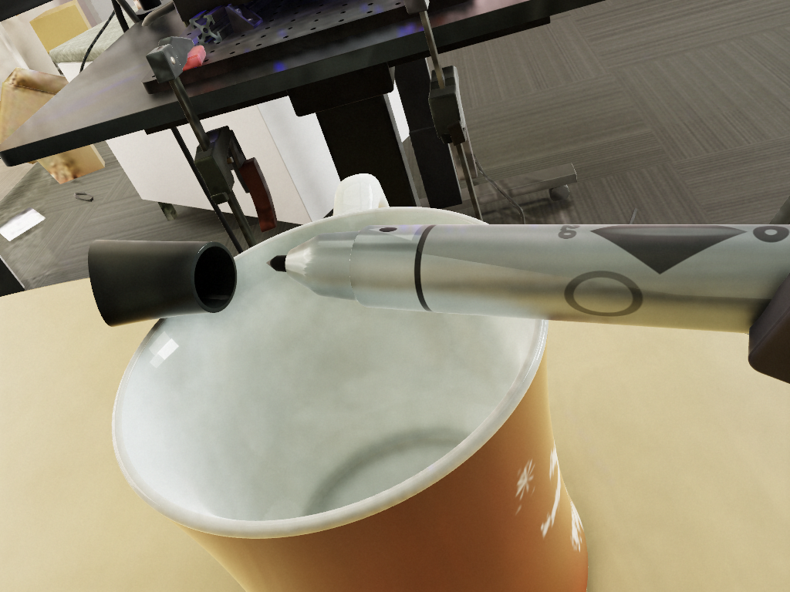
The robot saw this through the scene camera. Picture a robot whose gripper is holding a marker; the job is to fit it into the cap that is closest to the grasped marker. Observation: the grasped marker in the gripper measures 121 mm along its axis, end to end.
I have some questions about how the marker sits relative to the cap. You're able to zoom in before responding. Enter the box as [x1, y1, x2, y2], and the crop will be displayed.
[70, 70, 420, 420]
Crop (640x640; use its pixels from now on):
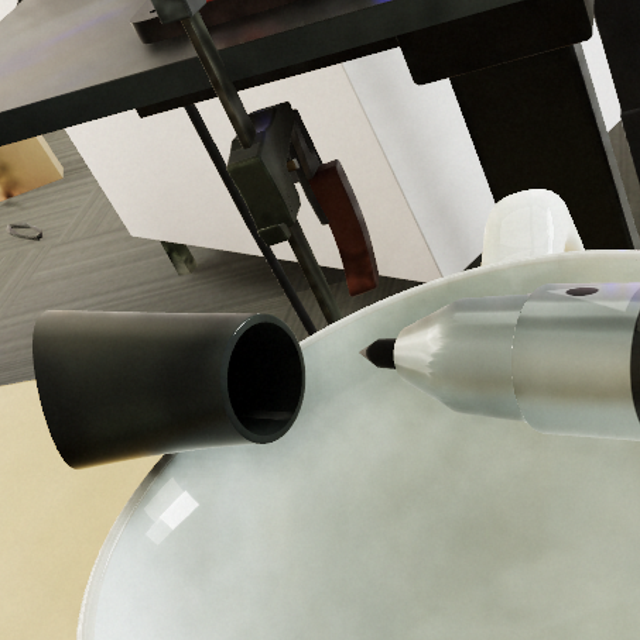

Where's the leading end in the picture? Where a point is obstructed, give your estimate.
(358, 352)

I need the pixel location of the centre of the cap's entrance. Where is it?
(265, 378)

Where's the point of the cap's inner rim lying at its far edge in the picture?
(302, 379)

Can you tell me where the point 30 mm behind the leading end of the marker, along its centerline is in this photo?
(603, 360)

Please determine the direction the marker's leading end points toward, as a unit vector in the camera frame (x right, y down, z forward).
[-0.89, -0.05, 0.46]

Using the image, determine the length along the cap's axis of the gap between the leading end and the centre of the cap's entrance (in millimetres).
20.1 mm

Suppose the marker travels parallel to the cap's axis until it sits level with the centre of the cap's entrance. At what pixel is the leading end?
(214, 350)

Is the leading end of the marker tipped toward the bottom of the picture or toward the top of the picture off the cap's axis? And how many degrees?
up, 1°

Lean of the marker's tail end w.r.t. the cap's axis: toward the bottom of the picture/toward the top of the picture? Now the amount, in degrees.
down, 1°

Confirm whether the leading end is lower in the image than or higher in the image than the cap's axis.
higher

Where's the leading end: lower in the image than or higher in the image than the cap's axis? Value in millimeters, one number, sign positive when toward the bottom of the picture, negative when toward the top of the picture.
-3.3

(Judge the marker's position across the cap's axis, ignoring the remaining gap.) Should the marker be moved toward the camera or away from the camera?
away from the camera

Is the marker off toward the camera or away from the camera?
toward the camera

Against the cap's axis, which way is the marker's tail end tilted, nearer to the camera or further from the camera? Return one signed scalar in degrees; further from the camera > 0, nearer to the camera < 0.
-3

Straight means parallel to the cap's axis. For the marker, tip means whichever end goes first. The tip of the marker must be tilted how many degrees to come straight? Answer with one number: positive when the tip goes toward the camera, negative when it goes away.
+3°
